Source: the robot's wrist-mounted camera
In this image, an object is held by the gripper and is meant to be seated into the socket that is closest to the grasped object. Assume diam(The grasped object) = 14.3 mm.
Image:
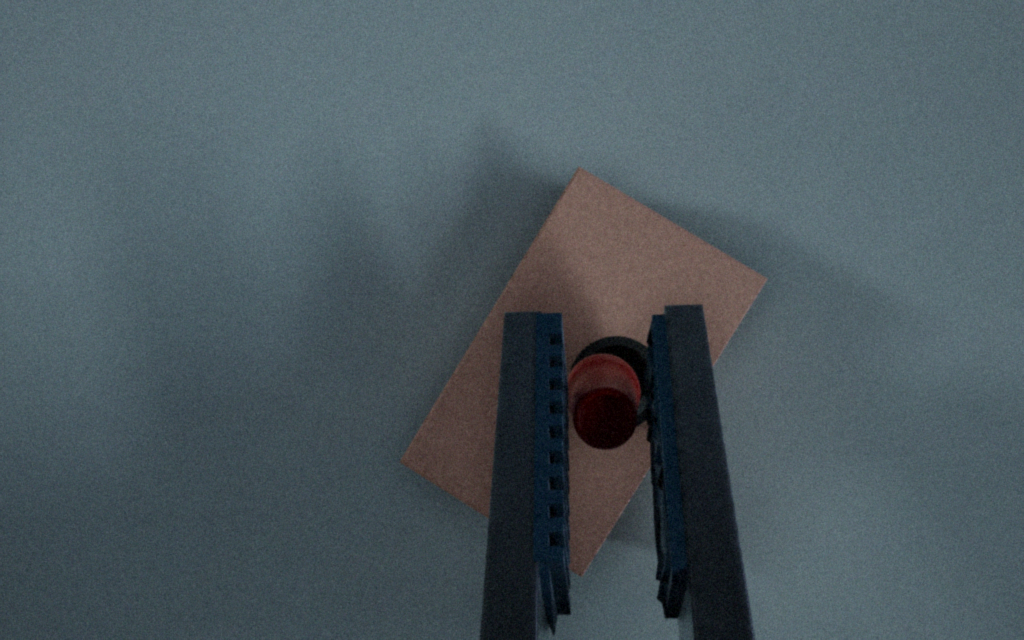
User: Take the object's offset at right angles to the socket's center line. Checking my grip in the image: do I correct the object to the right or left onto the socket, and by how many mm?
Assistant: Right, 2.9 mm
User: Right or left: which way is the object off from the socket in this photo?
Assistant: It's off to the left.
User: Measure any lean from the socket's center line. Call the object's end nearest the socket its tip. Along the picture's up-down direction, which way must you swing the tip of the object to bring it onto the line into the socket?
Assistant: Downward
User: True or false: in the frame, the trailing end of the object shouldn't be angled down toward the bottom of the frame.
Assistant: True
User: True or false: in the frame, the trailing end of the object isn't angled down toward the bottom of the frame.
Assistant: False
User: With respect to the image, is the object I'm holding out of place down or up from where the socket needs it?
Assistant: down
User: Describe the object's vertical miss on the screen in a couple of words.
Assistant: Too far down
